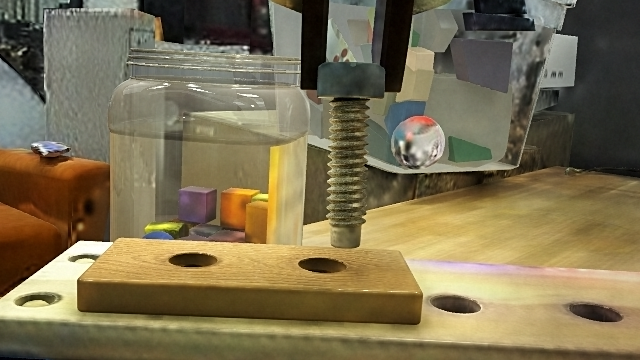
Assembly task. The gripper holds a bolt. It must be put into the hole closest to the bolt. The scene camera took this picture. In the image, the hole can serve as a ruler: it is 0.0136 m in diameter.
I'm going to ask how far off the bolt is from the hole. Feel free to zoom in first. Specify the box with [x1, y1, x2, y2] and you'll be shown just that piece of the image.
[210, 70, 450, 310]
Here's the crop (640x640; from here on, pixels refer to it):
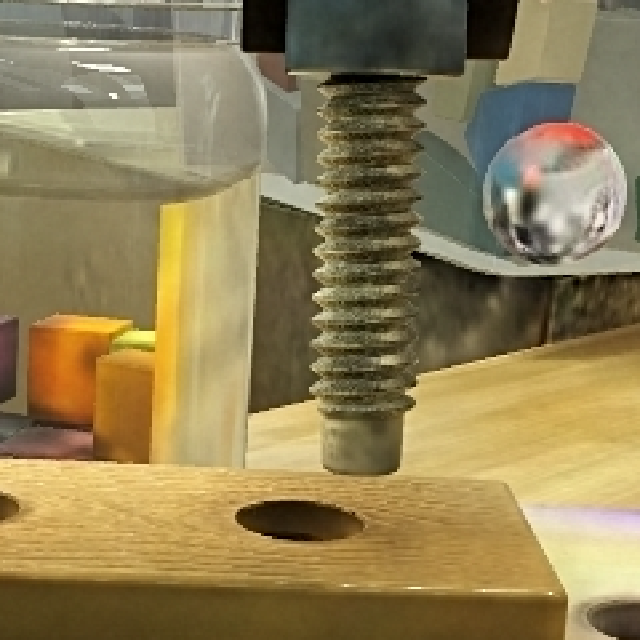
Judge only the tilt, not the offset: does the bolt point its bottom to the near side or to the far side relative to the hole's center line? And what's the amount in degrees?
5 deg to the near side
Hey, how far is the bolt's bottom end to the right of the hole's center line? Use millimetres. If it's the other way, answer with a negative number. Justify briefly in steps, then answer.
Bottom at (360, 471), hole at (300, 520)
Gap along the axis ≈ 5.6 mm
Pushed straight in, it lands at (357, 521)
Its miss has a component of 56.5 px right
Scale that way ≈ 9.4 px/mm
Offset = 56.5 / 9.4 = 6.0 mm
=> +6.0
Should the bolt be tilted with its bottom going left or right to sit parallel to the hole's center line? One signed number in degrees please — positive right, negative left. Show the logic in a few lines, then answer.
Bottom at (360, 471)
30 mm back along its center line: (370, 187)
If it were straight, that would be at (378, 189)
The difference has a component of 8.5 px left
At about 9.65 px/mm, that's 8.5 / 9.65 = 0.9 mm
Its upper end leans asin(0.9 / 30) = 2° that way, so its bottom points right
=> -2
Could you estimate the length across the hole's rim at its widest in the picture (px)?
127
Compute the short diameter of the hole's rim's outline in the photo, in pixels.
38
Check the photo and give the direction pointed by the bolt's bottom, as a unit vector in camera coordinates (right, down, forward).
[-0.03, 1.00, 0.09]
